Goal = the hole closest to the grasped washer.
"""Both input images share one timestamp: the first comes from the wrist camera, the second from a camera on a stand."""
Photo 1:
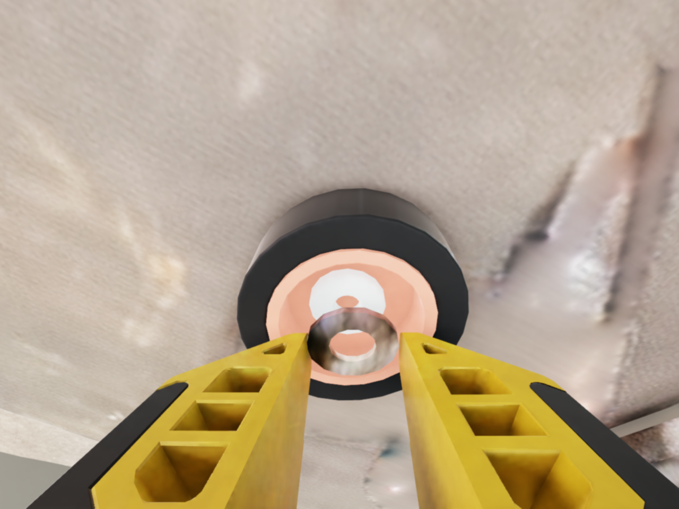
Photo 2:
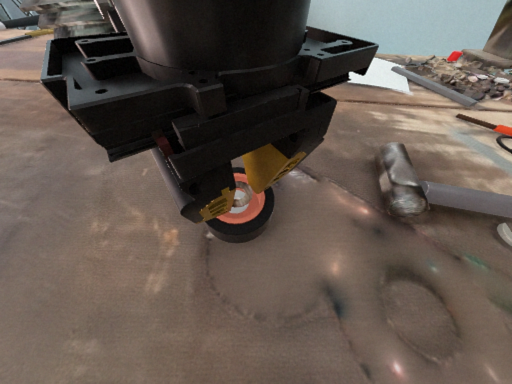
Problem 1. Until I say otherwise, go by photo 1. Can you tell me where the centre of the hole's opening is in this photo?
(350, 327)
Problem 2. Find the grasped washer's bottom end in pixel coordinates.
(352, 340)
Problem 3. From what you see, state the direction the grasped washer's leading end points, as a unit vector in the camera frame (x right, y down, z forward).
[0.03, -0.54, 0.84]
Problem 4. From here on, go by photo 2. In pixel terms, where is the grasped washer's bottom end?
(237, 194)
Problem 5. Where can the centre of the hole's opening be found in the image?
(236, 195)
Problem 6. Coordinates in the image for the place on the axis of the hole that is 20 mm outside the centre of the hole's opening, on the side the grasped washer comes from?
(234, 180)
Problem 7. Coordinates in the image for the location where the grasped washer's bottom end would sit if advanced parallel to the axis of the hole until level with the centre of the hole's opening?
(237, 196)
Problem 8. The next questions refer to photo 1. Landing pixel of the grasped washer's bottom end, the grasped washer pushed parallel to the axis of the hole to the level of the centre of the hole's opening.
(352, 331)
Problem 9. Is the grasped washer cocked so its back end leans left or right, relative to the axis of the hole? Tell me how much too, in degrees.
left, 1°
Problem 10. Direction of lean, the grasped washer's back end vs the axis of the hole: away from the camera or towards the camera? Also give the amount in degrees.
away, 1°
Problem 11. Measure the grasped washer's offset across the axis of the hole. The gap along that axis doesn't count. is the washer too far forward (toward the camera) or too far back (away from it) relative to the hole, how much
too far back, 2 mm
